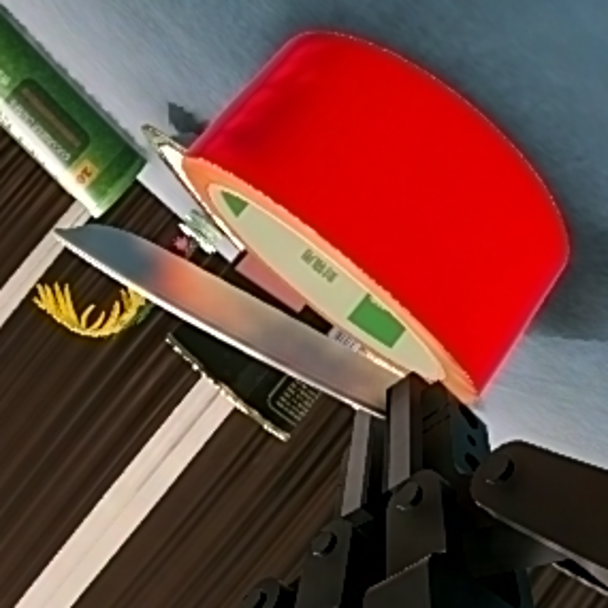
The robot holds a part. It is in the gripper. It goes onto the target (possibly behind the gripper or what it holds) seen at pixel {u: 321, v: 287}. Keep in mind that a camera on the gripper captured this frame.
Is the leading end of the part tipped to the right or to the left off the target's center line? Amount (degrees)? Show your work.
Leading end at (278, 314)
10 mm back along its center line: (262, 343)
If it were straight, that would be at (257, 339)
The difference has a component of 6.6 px to the right
At about 3.29 px/mm, that's 6.6 / 3.29 = 2.0 mm
Its back end leans asin(2.0 / 10) = 12° that way, so its leading end points to the left
Answer: 12° left

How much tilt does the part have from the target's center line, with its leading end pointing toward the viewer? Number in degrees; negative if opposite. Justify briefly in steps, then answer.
If it were straight, the part would be seen about 86° from end-on
It's seen about 89° from end-on
Its back end leans 89 - 86 = 3° away from the viewer, so its leading end points toward the viewer
Answer: 3
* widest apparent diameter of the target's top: 380 px
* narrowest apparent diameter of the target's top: 61 px
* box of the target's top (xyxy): [179, 156, 477, 402]
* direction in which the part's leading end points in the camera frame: [0.45, -0.86, 0.22]
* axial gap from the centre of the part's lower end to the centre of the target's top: 10.9 mm
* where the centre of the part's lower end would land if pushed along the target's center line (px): (300, 287)
